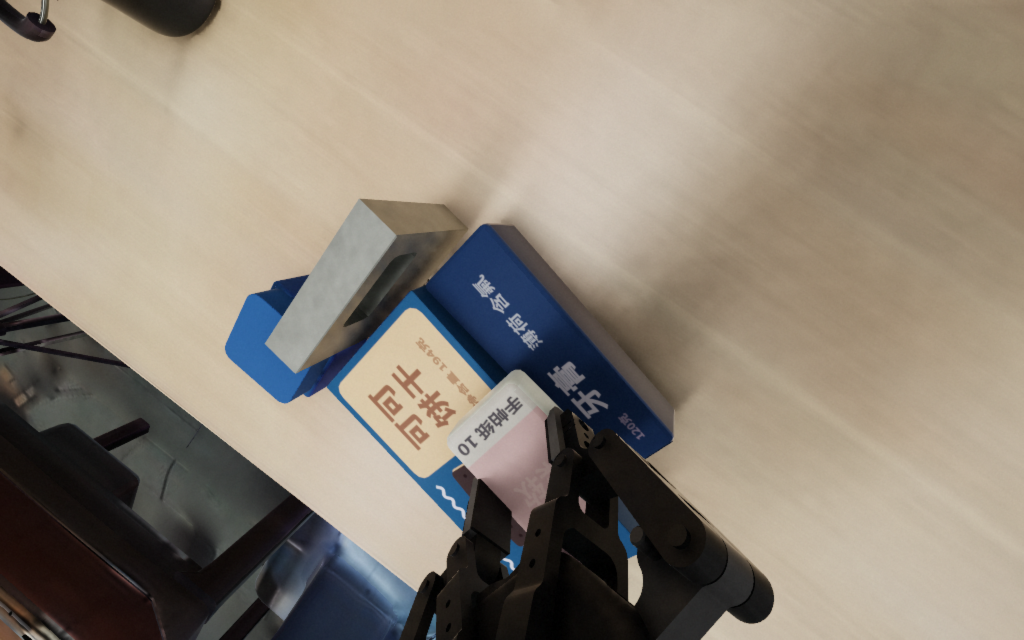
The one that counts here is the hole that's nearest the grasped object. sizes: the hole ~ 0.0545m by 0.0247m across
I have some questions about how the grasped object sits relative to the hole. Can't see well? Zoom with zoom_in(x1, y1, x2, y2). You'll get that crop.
zoom_in(180, 150, 670, 640)
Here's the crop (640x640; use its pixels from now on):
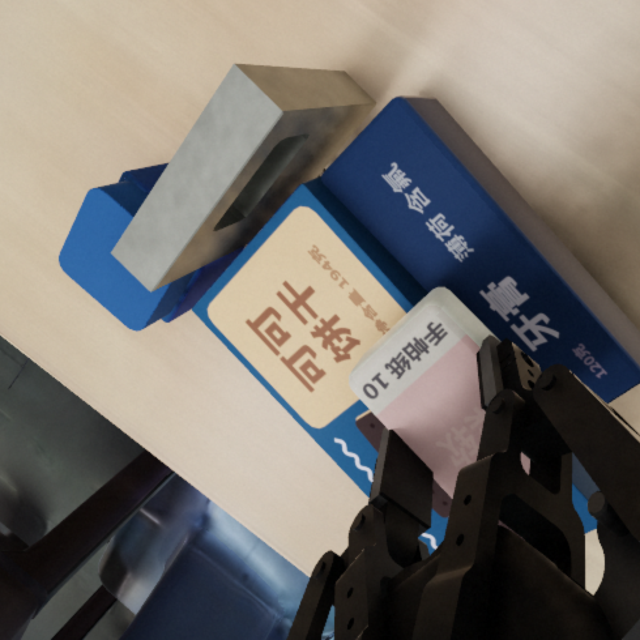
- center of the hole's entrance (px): (261, 182)
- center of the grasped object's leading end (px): (392, 329)
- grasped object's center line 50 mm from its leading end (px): (480, 418)
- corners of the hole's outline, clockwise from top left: (280, 138), (312, 132), (245, 218), (209, 234)
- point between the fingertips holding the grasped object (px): (454, 403)
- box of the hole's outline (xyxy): [209, 132, 312, 234]
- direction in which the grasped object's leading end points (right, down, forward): [-0.70, -0.71, -0.01]
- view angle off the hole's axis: 73.4 degrees
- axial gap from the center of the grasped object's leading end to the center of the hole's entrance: 81 mm
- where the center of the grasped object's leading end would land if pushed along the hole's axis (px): (247, 187)
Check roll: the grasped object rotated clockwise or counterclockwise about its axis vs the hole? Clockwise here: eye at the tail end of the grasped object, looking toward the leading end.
clockwise
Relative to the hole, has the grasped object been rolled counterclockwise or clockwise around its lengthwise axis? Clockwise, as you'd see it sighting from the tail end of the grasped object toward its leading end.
clockwise
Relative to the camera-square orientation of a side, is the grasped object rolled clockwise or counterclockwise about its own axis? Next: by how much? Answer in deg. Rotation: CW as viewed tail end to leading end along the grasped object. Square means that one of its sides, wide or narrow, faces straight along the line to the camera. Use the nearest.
counterclockwise, 26.4 degrees
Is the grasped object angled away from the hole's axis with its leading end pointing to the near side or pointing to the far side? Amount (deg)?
near side, 0.5 degrees
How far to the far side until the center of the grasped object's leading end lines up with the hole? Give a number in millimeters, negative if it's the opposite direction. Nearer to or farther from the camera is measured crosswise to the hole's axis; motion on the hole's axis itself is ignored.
8
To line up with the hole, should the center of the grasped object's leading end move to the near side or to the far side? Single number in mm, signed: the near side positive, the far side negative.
-8
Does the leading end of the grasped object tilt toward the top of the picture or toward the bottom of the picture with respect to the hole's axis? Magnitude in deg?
up, 0.8 degrees
